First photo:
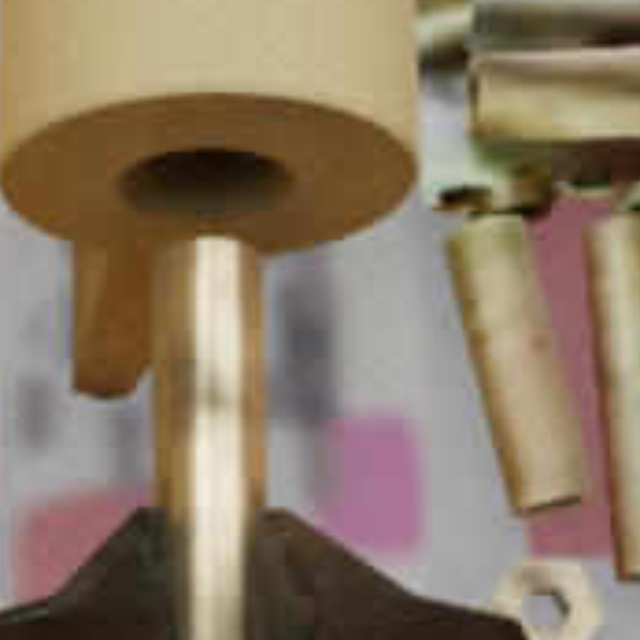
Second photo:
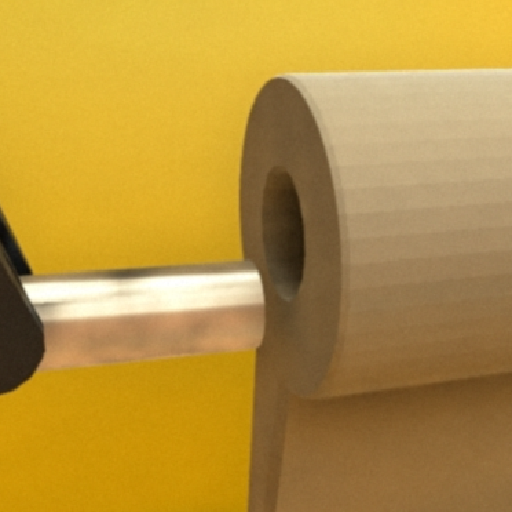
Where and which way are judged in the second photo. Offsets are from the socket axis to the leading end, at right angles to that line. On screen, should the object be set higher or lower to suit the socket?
higher
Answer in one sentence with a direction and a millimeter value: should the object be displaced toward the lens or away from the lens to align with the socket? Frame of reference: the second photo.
It should be displaced 2 mm toward the lens.
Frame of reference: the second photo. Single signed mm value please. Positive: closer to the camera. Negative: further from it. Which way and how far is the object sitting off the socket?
-2
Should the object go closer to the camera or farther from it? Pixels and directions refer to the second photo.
Closer
